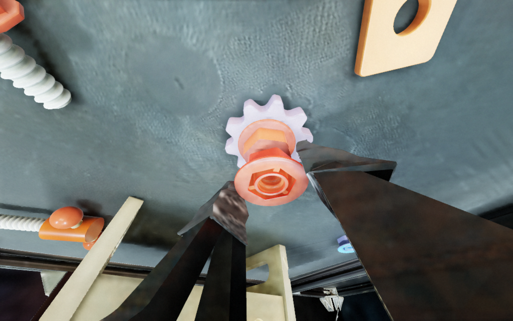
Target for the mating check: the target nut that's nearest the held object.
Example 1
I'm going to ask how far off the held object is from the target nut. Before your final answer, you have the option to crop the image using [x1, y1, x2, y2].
[230, 120, 330, 220]
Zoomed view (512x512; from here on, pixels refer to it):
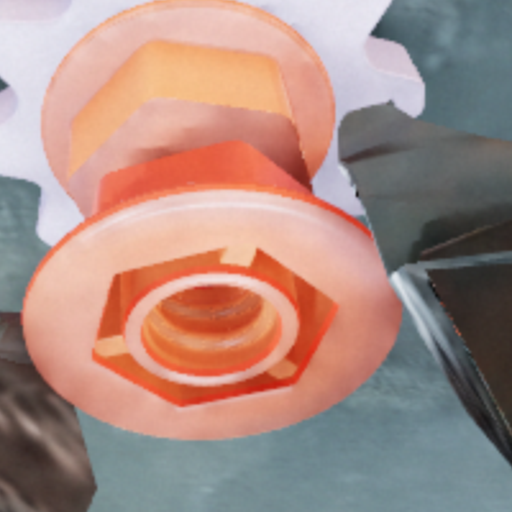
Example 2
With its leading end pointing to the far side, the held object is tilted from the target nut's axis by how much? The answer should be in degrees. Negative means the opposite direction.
0
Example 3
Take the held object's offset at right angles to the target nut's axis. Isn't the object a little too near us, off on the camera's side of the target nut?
No
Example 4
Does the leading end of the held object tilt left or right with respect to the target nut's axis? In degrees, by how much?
0°
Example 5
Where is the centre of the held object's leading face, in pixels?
[201, 242]
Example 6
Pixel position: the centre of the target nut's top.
[194, 198]
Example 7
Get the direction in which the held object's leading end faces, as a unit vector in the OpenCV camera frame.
[-0.01, -0.66, 0.75]
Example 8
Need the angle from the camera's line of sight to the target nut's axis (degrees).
41
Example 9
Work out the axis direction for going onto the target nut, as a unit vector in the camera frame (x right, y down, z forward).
[-0.01, -0.66, 0.75]
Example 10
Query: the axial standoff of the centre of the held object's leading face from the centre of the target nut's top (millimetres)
4.4
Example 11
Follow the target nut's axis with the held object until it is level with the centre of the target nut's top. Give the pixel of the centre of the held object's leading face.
[198, 214]
